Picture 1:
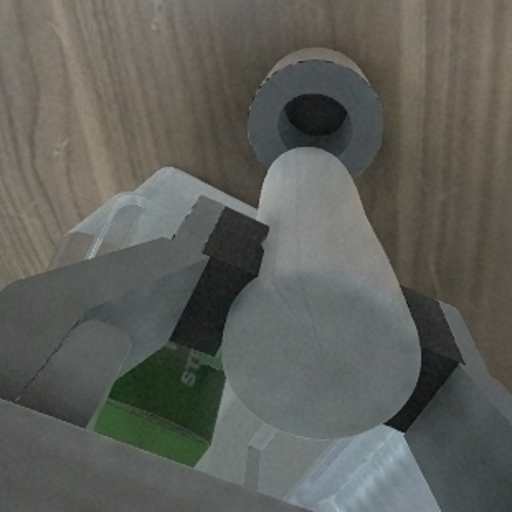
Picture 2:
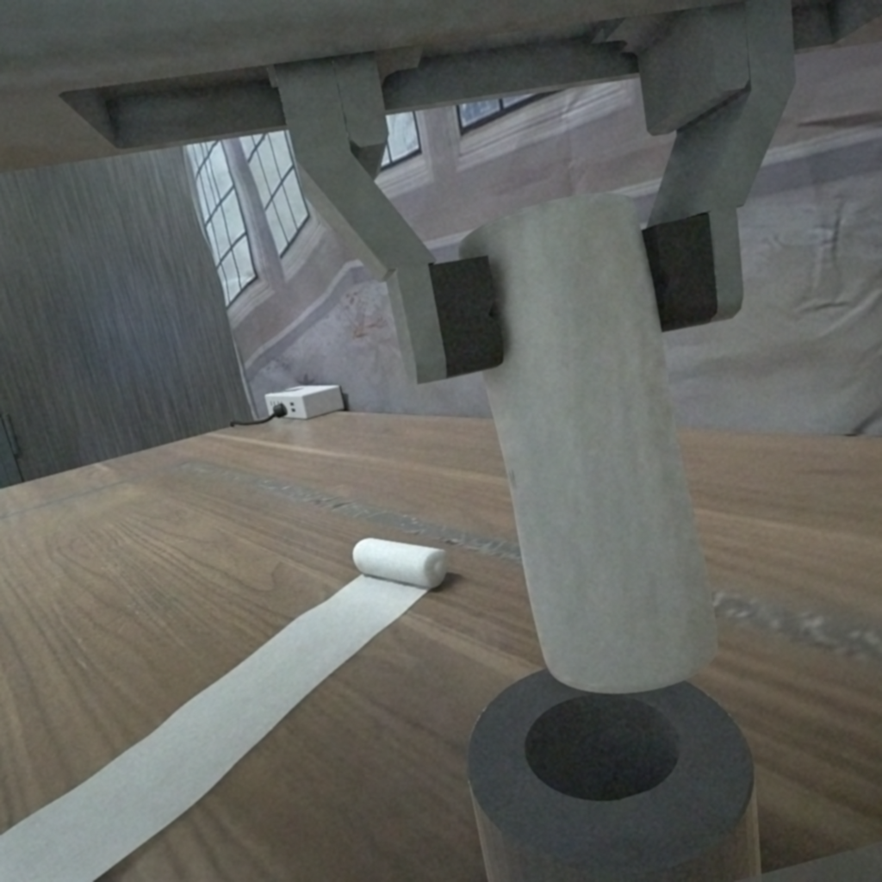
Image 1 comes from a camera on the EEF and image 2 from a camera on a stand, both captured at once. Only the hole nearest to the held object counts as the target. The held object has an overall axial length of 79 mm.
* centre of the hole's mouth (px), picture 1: [315, 128]
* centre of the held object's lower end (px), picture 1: [308, 185]
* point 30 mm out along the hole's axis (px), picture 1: [314, 156]
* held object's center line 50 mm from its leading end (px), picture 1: [315, 258]
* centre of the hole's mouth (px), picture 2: [600, 741]
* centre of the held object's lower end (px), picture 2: [629, 653]
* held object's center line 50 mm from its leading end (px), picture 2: [576, 387]
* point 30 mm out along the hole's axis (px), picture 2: [583, 616]
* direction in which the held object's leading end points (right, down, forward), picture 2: [0.21, 0.97, 0.08]
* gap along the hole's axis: 27.8 mm
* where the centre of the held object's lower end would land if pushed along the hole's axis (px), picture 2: [644, 778]
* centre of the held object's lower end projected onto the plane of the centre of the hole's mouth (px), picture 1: [310, 155]

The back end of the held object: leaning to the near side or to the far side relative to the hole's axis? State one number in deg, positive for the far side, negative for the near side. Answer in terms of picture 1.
-8.4

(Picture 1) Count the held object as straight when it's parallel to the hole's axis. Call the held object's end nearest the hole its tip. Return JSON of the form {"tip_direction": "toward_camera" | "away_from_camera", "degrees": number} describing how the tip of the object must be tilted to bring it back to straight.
{"tip_direction": "toward_camera", "degrees": 8.4}

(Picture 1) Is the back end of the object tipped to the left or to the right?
right

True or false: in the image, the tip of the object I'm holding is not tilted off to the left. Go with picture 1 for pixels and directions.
False

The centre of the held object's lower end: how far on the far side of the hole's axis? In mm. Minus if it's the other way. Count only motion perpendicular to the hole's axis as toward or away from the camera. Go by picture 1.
12.3

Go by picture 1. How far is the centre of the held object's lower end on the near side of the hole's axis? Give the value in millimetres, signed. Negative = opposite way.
-12.3

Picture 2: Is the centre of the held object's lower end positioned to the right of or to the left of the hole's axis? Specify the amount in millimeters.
right, 7.8 mm
